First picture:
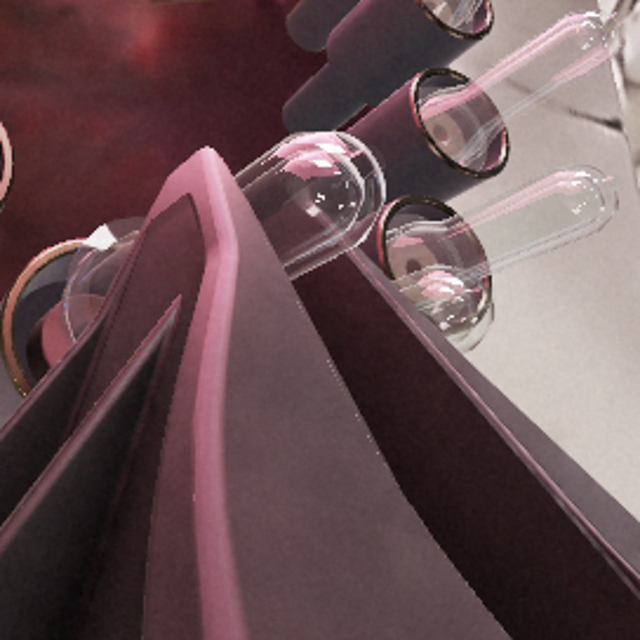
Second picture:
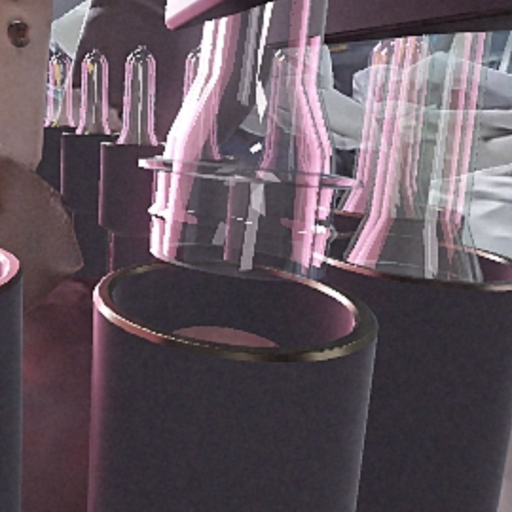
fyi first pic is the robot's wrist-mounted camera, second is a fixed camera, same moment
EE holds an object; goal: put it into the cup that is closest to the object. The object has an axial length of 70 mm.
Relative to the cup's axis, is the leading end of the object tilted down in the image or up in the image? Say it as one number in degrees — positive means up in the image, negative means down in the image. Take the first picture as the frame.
-1
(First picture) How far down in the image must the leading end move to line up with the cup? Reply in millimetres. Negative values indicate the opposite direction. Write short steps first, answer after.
Leading end at (121,317), cup at (101,329)
Gap along the axis ≈ 4.4 mm
Pushed straight in, it lands at (114,322)
Its miss has a component of 8.1 px up in the image
Scale that way ≈ 4.94 px/mm
Offset = 8.1 / 4.94 = 1.6 mm
Answer: 1.6
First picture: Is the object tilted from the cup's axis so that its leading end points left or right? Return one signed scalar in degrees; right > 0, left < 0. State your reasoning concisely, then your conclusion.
Leading end at (121,317)
50 mm back along its center line: (269,223)
If it were straight, that would be at (240,226)
The difference has a component of 30.0 px right
At about 6.67 px/mm, that's 30.0 / 6.67 = 4.5 mm
Its rear end leans asin(4.5 / 50) = 5° that way, so its leading end points left
Answer: -5
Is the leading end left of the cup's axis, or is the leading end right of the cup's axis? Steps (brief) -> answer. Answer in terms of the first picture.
Leading end at (121,317), cup at (101,329)
Gap along the axis ≈ 4.4 mm
Pushed straight in, it lands at (114,322)
Its miss has a component of 12.7 px right
Scale that way ≈ 4.84 px/mm
Offset = 12.7 / 4.84 = 2.6 mm
Answer: Right
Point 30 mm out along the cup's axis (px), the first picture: (155,287)
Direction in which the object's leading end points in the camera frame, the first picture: [-0.50, 0.40, 0.77]
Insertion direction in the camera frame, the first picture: [-0.42, 0.39, 0.82]
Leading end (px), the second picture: (234,259)
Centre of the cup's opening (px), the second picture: (228,294)
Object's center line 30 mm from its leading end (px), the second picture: (258,55)
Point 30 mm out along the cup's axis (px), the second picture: (243,82)
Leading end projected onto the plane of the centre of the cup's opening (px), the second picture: (232,288)
